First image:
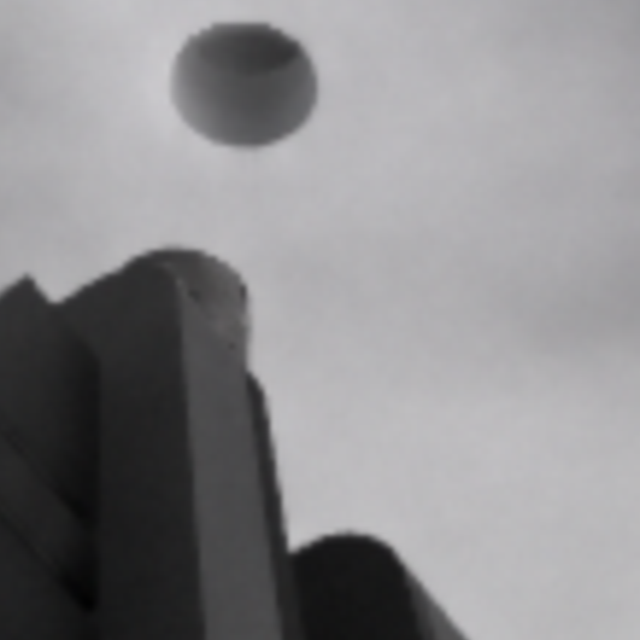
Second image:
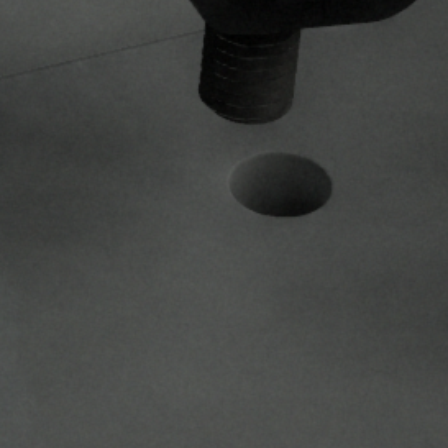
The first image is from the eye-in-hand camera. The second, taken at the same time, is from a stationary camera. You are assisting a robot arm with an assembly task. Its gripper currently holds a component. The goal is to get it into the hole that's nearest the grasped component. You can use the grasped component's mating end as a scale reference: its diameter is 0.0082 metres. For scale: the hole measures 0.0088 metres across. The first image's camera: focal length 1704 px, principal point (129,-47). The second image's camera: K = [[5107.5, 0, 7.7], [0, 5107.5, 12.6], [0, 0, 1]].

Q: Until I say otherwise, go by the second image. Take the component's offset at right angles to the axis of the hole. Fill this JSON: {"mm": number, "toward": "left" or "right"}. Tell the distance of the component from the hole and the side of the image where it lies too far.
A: {"mm": 3.6, "toward": "left"}
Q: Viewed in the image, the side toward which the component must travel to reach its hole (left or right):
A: Right
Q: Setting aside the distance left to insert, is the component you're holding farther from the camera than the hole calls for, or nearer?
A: Nearer
